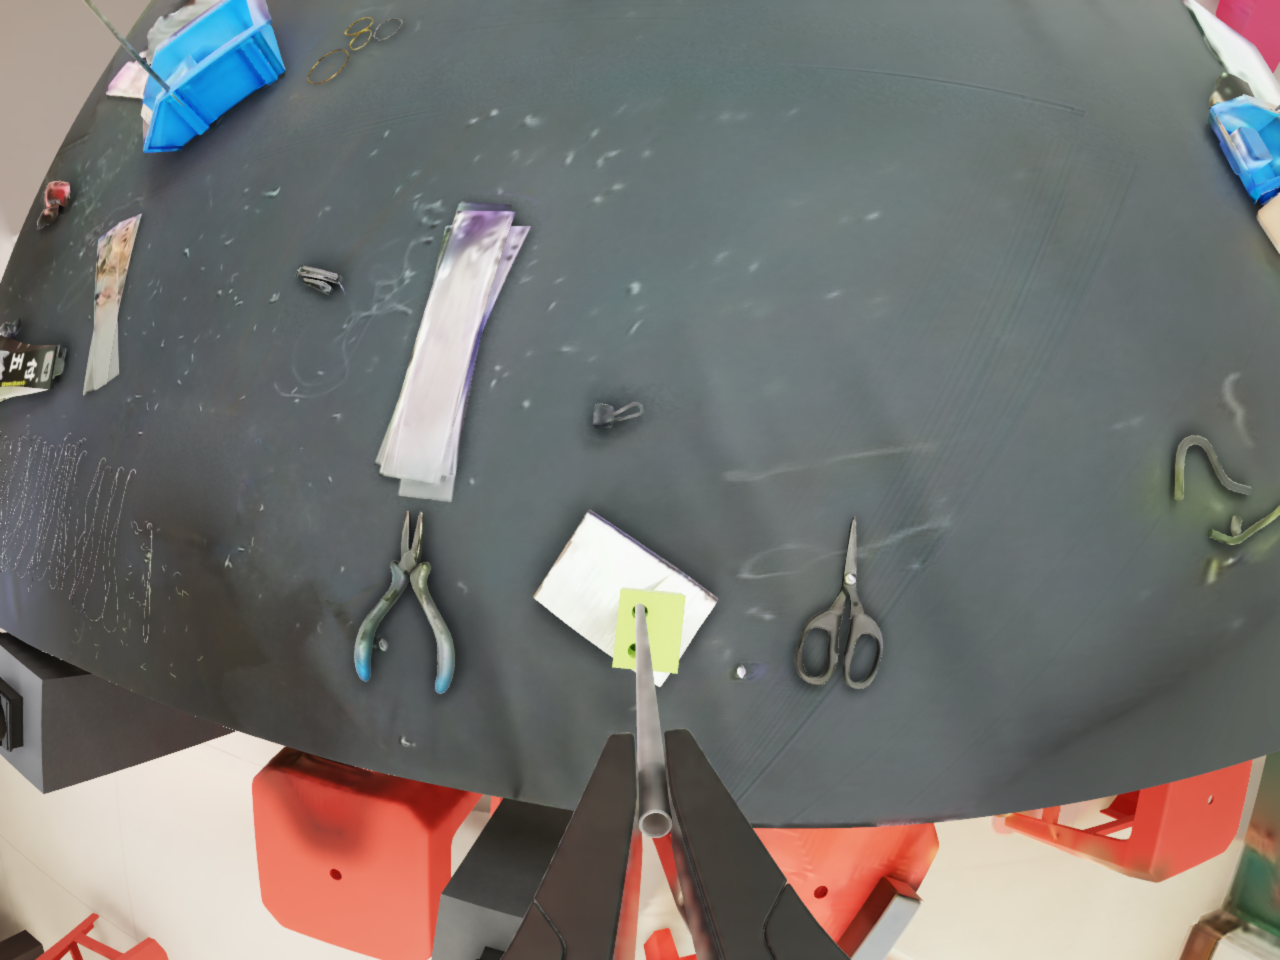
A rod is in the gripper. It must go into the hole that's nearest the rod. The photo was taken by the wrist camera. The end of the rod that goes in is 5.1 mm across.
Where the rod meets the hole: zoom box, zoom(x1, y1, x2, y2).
zoom(590, 560, 690, 660)
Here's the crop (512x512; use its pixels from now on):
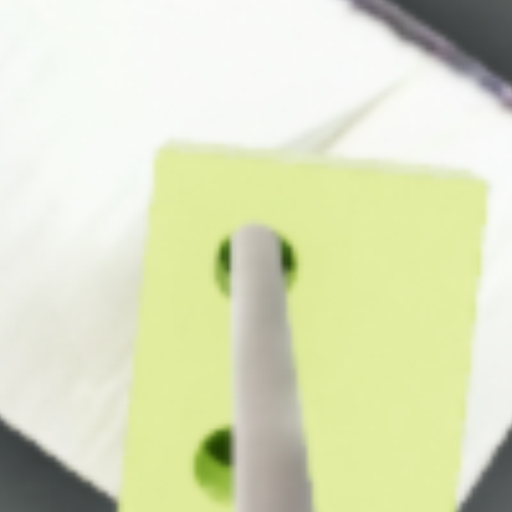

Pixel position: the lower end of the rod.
[255, 246]

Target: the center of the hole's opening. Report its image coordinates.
[255, 267]

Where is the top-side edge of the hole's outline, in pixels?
[255, 225]

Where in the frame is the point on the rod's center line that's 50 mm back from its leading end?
[260, 327]

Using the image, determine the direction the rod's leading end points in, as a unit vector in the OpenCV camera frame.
[-0.01, 0.07, 1.00]

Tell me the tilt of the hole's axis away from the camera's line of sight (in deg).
4 degrees

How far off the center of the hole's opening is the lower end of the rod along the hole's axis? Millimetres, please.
Unclear when looking along the axis: about 15 to 51 mm. A look from the side would help.

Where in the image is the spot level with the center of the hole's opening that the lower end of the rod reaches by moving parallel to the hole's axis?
[257, 232]

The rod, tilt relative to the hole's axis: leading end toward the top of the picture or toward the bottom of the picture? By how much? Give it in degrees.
up, 5 degrees

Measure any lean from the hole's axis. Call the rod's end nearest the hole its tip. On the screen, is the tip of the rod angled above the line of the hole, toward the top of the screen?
Yes

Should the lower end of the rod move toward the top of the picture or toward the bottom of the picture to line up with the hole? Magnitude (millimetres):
down, 3.9 mm

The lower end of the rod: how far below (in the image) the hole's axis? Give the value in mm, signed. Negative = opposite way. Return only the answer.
-3.9
